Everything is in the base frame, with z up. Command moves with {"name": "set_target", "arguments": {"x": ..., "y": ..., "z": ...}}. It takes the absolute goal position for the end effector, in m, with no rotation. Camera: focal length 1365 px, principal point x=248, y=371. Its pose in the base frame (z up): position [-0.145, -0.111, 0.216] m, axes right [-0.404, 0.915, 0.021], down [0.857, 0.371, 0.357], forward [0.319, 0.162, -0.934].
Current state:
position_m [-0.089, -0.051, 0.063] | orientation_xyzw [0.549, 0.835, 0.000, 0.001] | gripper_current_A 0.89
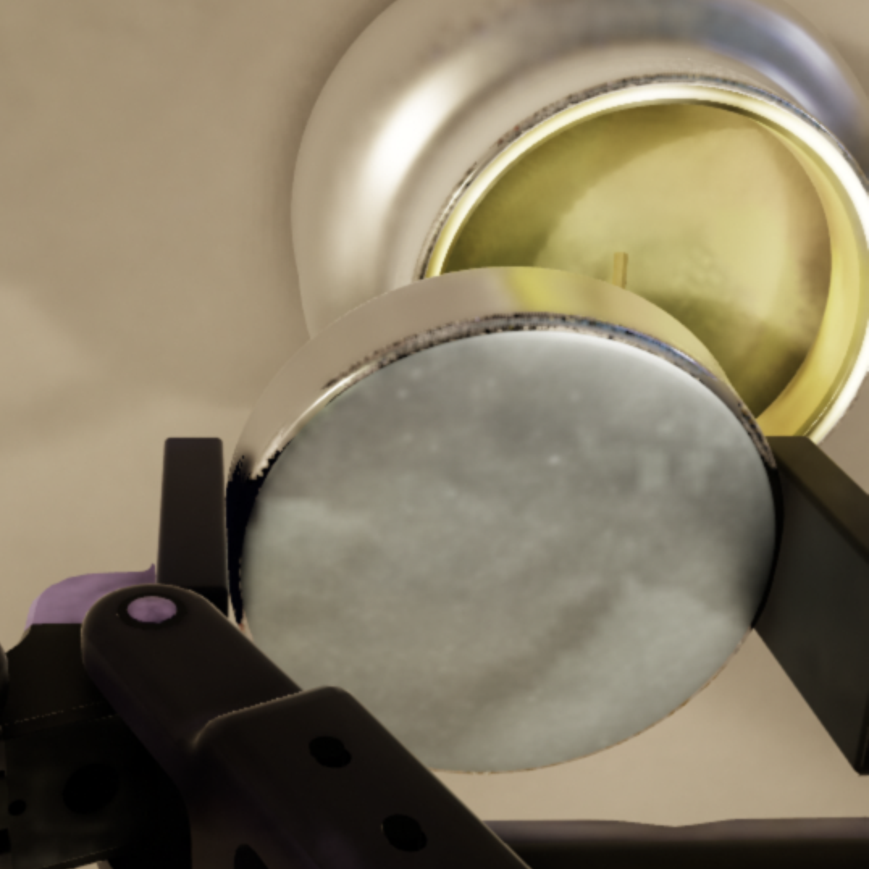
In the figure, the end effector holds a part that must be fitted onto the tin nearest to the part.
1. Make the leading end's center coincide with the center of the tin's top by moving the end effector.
{"name": "set_target", "arguments": {"x": -0.117, "y": -0.042, "z": 0.057}}
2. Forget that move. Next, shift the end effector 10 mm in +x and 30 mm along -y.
{"name": "set_target", "arguments": {"x": -0.079, "y": -0.081, "z": 0.063}}
